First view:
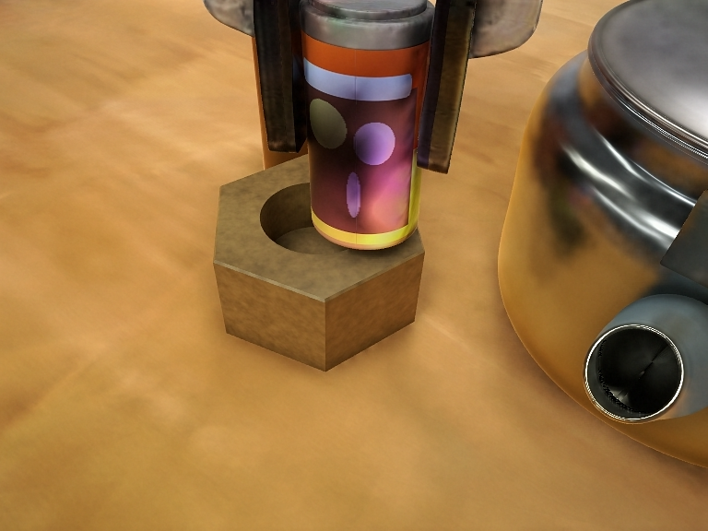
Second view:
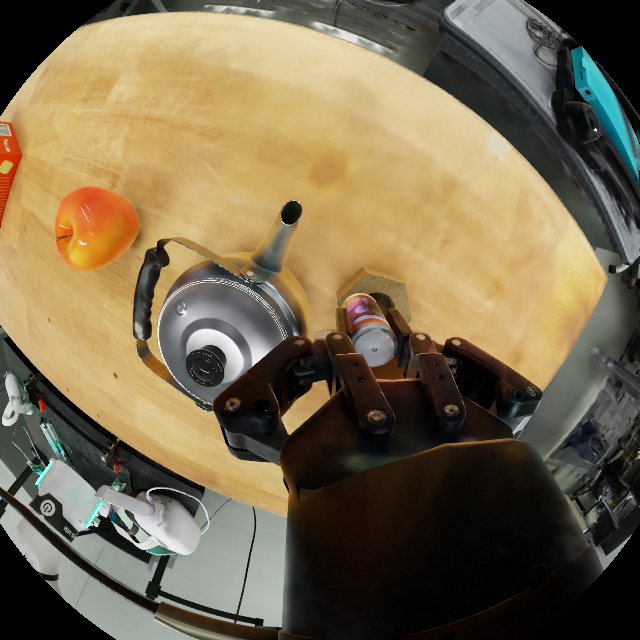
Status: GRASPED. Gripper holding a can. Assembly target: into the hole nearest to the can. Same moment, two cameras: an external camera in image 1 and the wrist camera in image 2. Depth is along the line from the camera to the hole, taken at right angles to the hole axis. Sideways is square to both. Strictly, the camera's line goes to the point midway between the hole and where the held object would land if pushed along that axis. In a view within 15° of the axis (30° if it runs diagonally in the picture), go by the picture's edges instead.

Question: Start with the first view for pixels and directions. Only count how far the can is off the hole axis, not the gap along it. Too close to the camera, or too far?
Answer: Too close.
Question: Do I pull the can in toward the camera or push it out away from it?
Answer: Push it out away from the camera, 4.4 mm.
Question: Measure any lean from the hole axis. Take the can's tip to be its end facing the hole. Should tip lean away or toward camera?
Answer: away
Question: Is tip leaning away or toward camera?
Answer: toward
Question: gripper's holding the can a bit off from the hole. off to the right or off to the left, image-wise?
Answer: to the right
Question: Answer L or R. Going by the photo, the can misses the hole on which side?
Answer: R
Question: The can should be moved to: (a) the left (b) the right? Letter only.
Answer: a
